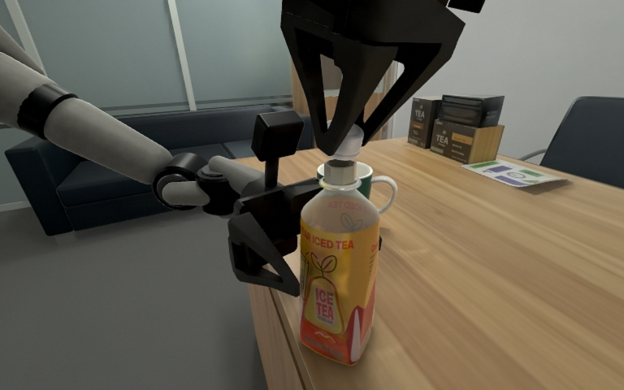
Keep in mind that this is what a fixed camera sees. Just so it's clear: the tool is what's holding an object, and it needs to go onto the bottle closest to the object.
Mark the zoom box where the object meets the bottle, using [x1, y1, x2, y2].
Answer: [310, 120, 410, 220]
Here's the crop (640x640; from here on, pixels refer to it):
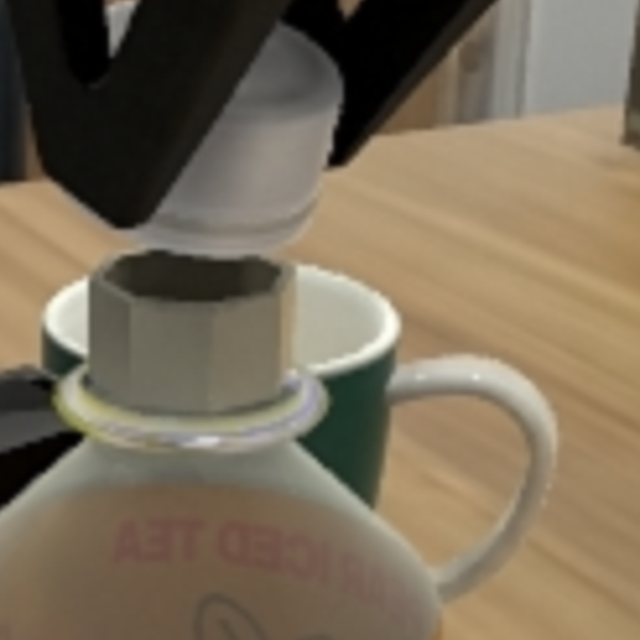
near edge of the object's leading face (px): [172, 252]
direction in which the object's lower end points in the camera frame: [-0.16, 0.76, 0.63]

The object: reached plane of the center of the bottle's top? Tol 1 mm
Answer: no
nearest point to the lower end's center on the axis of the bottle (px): [194, 180]
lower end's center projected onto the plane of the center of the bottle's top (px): [180, 276]

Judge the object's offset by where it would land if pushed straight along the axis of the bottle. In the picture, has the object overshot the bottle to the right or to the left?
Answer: It has overshot to the left.

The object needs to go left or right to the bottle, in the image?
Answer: Right

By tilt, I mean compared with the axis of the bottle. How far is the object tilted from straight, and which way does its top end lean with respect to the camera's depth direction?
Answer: 14 degrees, top end toward the camera

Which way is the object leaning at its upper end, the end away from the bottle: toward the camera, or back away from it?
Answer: Toward the camera
